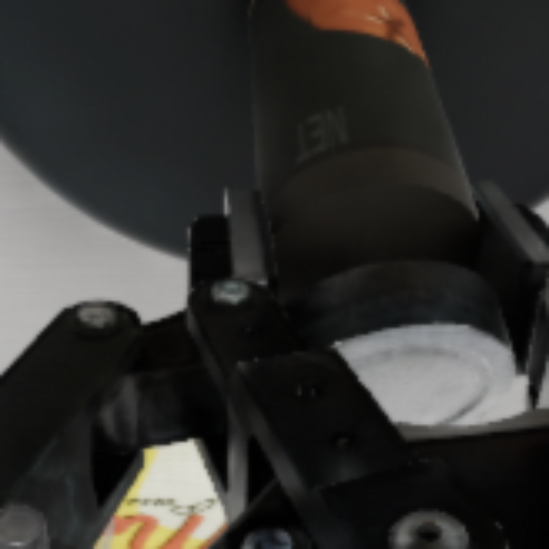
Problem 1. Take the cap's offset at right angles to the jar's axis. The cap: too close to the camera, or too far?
Too far
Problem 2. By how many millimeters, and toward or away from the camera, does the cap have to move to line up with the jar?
3.4 mm toward the camera.
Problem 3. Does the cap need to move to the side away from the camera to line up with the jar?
No
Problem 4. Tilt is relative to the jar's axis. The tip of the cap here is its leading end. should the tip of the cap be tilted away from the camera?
yes
